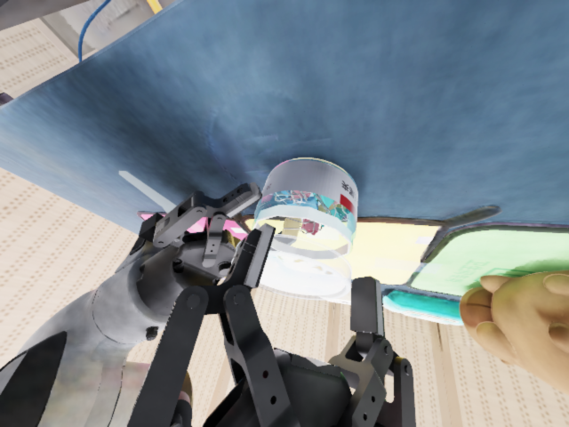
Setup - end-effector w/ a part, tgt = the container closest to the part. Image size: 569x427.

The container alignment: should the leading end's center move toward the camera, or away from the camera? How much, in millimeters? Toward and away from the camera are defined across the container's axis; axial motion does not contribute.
Can't tell exactly from this view: probably between 1.0 mm toward and 10.0 mm away. I'd look again from closer, or from another side.
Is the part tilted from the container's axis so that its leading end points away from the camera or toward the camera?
Away
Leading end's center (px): (291, 265)
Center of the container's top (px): (300, 241)
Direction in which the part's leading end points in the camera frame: [0.20, -0.77, 0.61]
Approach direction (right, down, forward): [0.23, -0.84, 0.50]
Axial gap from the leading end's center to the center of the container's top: 24.9 mm
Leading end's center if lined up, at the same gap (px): (294, 266)
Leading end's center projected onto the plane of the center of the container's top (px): (296, 240)
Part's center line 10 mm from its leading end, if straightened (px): (288, 276)
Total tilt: 8°
